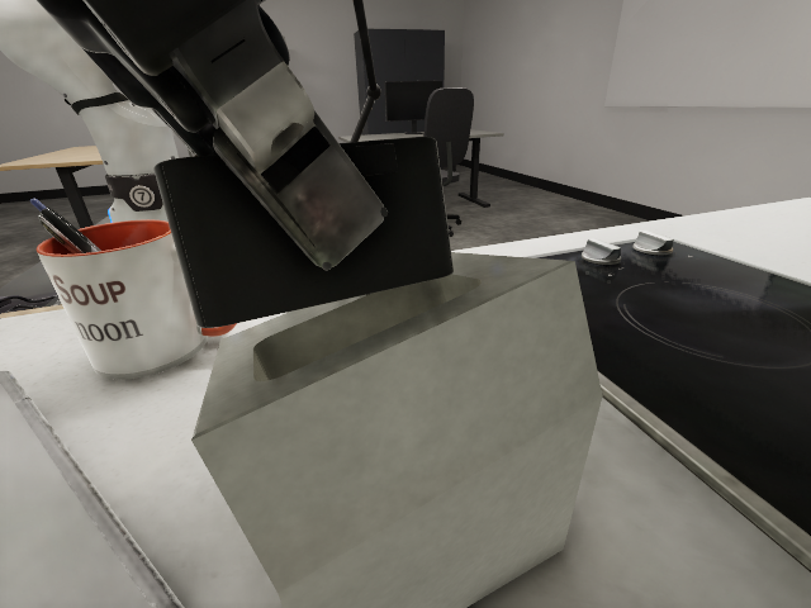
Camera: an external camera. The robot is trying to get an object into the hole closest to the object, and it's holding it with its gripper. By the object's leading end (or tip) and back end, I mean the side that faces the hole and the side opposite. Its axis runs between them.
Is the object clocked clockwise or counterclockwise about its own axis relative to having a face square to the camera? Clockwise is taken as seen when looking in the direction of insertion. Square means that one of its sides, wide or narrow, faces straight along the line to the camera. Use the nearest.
counterclockwise
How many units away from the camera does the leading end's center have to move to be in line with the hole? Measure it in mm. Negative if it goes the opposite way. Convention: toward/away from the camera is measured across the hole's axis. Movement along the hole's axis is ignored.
+2.9
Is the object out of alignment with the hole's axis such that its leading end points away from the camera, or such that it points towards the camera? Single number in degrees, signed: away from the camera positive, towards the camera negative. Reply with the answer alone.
-2
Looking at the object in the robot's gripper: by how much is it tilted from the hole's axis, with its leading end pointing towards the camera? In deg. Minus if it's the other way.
+2
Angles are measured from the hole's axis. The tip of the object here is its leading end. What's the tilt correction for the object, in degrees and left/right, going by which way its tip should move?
10° right
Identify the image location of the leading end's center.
[328, 290]
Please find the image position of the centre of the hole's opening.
[362, 314]
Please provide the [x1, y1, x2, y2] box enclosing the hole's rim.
[252, 269, 492, 389]
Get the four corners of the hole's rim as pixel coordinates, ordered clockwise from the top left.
[252, 343], [428, 269], [492, 281], [253, 389]
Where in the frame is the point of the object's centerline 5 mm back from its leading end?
[325, 275]
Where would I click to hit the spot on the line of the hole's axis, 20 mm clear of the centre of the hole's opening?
[341, 260]
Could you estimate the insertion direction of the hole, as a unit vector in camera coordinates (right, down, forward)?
[0.31, 0.91, 0.28]
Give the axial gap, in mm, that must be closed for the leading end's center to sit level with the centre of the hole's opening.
12.6 mm
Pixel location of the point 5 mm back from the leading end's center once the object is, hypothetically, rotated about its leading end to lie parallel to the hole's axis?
[322, 276]
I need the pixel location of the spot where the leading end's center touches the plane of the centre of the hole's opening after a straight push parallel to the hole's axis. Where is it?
[341, 325]
